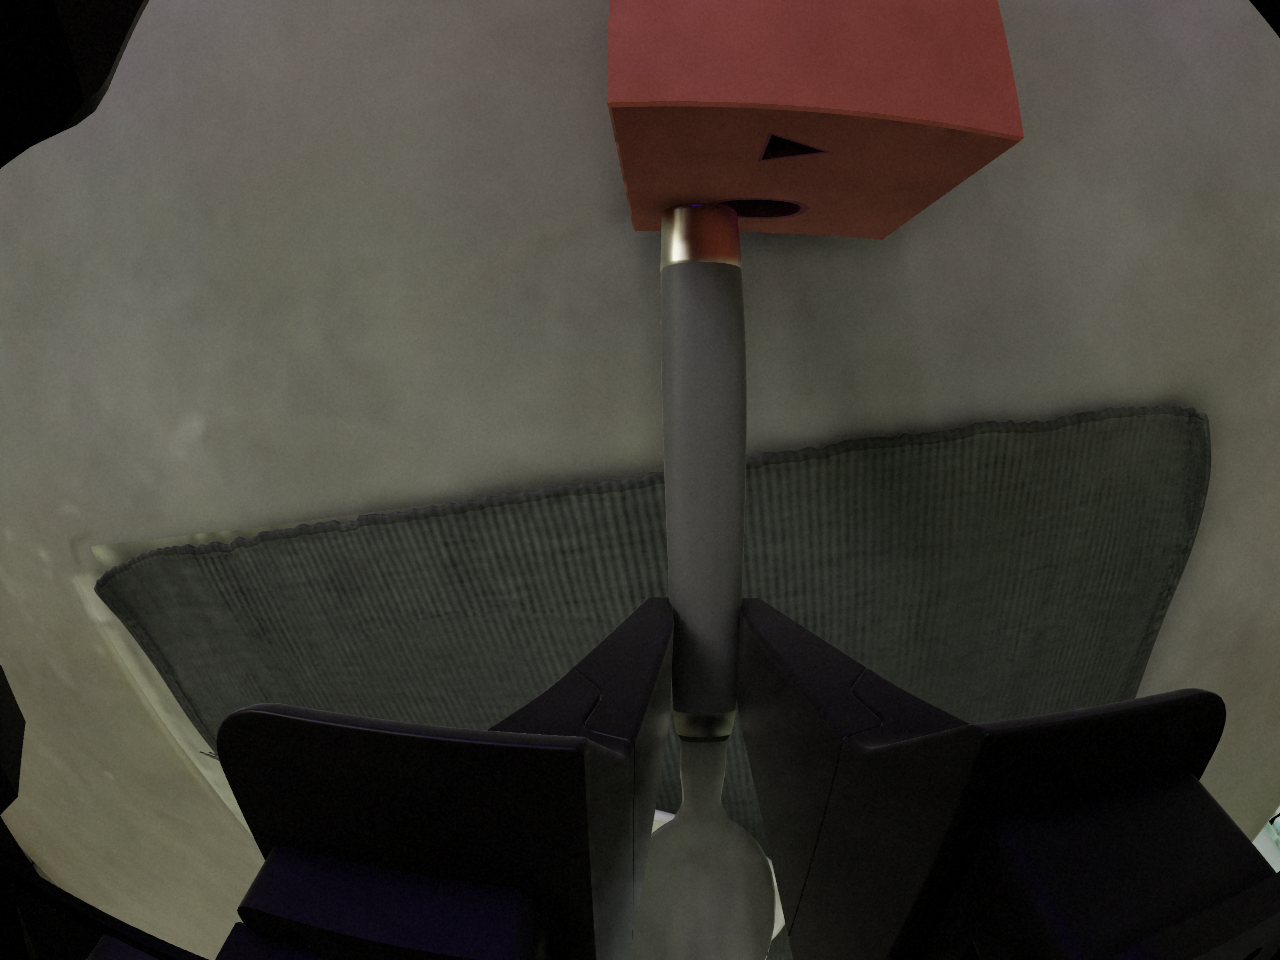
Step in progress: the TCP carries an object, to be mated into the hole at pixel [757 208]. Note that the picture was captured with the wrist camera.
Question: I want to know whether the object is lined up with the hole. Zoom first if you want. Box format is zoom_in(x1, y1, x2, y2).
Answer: zoom_in(520, 90, 900, 470)
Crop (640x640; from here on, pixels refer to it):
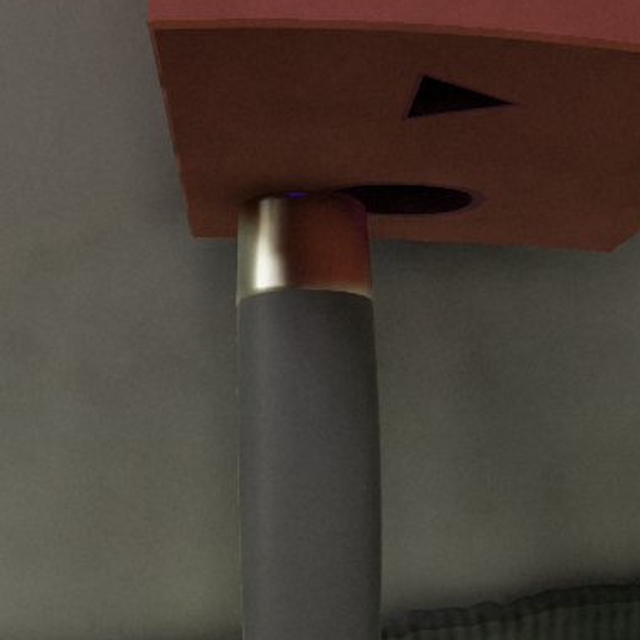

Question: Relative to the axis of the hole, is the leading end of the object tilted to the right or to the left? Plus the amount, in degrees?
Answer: 1° left

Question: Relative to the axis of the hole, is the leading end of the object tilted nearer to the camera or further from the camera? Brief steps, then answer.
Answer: If it were straight, the object would be seen about 73° from end-on
It's seen about 63° from end-on
Its tail end leans 73 - 63 = 10° nearer to the camera, so its leading end points further from the camera
Answer: further
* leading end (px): (302, 205)
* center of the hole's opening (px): (399, 200)
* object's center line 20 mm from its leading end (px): (307, 371)
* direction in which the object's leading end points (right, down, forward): [0.00, -1.00, 0.06]

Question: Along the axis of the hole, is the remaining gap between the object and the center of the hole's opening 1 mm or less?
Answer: yes
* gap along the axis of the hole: 0.7 mm
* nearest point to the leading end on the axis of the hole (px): (399, 205)
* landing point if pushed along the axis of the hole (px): (302, 200)
